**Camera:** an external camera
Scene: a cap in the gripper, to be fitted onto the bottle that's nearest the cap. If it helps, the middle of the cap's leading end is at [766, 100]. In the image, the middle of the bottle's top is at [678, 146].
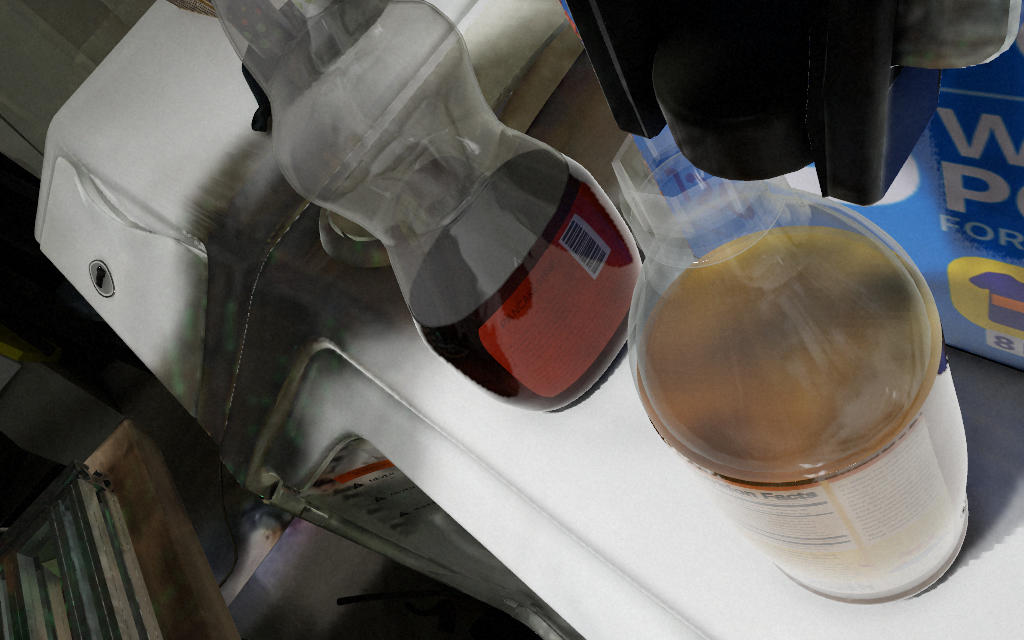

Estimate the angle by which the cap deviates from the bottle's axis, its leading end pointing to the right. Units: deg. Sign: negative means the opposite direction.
-1
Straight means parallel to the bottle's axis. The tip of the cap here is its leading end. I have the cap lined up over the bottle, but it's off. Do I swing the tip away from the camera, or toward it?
Toward the camera.
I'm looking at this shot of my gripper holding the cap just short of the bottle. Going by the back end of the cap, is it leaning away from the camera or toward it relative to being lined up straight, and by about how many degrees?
Toward the camera, 7°
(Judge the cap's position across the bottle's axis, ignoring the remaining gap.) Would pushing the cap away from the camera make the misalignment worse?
No
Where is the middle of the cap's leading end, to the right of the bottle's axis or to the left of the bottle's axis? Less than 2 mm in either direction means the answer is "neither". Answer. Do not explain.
Right
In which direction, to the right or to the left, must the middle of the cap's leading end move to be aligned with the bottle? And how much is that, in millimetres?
15.1 mm left
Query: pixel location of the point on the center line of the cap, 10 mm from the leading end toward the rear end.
[753, 56]
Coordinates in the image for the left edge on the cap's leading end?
[675, 141]
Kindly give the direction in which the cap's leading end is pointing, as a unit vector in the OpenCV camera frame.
[0.46, 0.40, 0.79]
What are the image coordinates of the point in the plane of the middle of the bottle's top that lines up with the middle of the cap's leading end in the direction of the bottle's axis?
[772, 117]
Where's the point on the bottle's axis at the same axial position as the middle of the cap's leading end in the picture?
[670, 130]
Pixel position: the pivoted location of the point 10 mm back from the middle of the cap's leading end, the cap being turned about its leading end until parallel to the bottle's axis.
[749, 51]
